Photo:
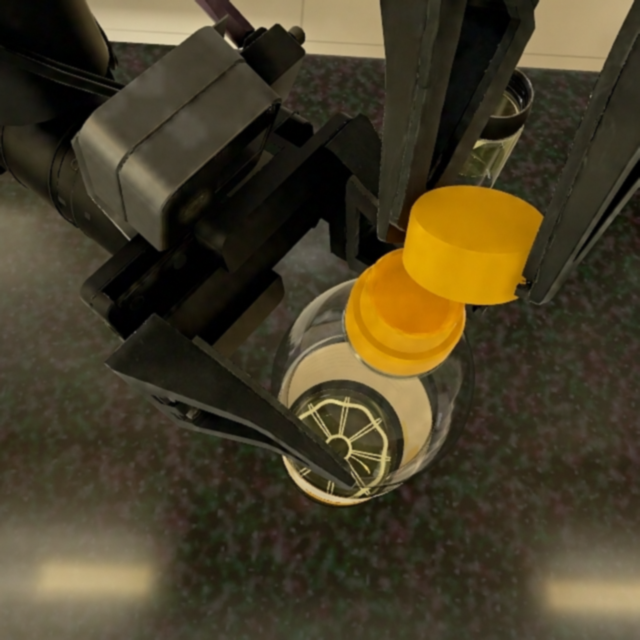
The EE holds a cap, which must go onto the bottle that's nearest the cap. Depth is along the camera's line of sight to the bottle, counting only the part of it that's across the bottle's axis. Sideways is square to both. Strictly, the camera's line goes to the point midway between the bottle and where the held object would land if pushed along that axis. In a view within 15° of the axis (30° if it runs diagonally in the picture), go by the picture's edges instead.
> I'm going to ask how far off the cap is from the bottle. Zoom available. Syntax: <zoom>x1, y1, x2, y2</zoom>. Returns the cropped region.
<zoom>340, 110, 630, 400</zoom>
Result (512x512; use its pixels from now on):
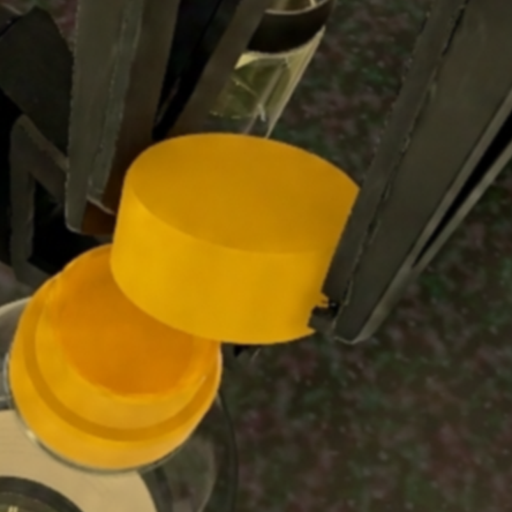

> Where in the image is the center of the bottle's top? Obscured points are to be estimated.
[134, 318]

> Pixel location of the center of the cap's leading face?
[223, 273]

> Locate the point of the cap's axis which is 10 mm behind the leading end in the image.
[241, 205]

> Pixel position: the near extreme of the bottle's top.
[93, 391]

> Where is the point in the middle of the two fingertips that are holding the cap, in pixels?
[215, 268]

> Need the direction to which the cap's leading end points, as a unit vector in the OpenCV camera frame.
[-0.03, 0.75, 0.66]

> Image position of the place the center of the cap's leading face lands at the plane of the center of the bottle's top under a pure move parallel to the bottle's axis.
[198, 314]

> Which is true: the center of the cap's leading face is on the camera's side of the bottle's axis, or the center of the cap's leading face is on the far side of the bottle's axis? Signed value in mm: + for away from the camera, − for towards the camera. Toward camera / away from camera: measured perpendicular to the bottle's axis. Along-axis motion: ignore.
5.3

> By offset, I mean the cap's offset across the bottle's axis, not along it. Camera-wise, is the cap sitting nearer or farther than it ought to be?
farther

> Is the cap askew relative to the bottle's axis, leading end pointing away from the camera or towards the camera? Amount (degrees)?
Towards, 24°

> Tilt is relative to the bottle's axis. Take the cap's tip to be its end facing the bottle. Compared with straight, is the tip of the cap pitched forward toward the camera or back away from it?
The tip is pitched forward toward the camera.
